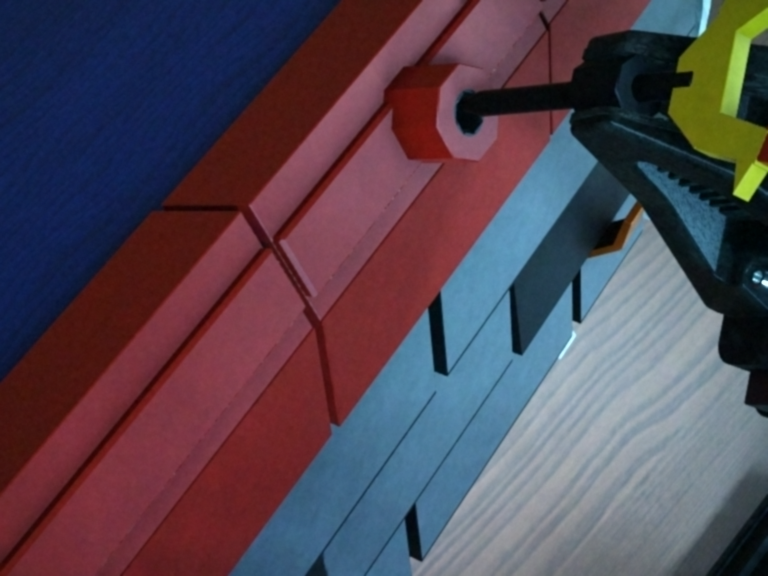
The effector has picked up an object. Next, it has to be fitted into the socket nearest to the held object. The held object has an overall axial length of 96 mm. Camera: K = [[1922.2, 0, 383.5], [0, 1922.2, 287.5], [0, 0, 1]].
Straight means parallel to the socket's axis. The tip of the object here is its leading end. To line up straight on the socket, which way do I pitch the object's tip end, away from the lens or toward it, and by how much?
Toward the lens, 8°
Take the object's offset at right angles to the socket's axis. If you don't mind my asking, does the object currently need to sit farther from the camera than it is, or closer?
farther
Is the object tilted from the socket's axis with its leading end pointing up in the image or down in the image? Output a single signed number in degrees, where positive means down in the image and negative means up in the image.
2
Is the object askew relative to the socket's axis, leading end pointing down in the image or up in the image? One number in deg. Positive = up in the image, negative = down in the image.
-2
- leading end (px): (465, 105)
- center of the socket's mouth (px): (469, 113)
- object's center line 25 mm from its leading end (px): (542, 97)
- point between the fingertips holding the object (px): (597, 85)
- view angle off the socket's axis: 51 degrees
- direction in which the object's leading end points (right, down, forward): [-0.64, -0.01, 0.77]
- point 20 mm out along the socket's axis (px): (537, 109)
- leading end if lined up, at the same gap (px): (476, 112)
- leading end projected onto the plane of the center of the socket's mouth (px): (457, 105)
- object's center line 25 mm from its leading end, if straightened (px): (552, 101)
